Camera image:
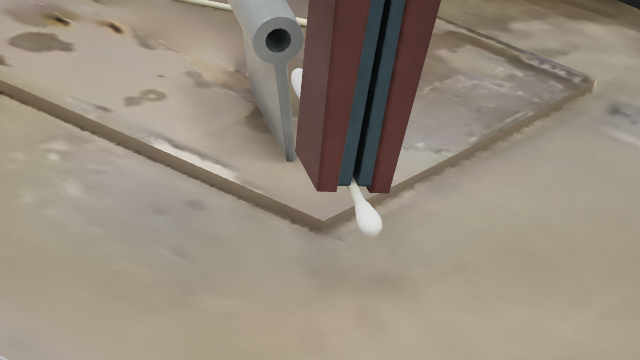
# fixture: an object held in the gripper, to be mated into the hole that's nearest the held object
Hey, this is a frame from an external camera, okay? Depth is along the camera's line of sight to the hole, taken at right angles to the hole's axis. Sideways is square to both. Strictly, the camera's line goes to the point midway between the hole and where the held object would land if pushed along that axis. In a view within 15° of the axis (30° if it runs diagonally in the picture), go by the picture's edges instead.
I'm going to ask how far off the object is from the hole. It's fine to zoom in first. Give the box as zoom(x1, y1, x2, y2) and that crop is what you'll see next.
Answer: zoom(230, 0, 330, 100)
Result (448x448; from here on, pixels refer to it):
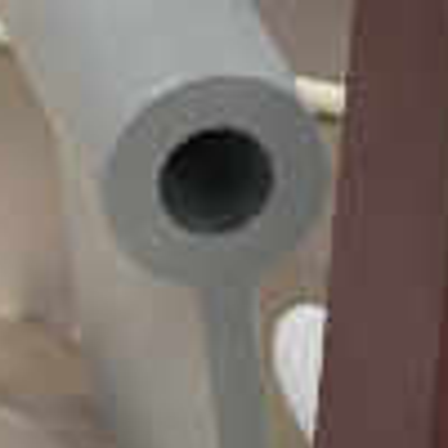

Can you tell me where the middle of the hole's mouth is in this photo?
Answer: [216, 181]

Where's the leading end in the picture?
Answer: [300, 322]

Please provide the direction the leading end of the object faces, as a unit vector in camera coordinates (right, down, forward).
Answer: [-0.23, -0.50, 0.83]

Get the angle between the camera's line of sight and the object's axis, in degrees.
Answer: 31.0

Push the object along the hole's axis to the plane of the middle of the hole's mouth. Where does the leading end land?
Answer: [238, 211]

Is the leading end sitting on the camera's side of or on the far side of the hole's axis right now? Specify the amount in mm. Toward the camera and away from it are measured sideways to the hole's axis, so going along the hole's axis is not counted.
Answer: 2.2 mm to the far side

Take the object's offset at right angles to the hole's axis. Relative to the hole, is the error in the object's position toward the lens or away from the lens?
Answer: Away from the lens

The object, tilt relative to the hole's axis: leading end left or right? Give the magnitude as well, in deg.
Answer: 1.5° right
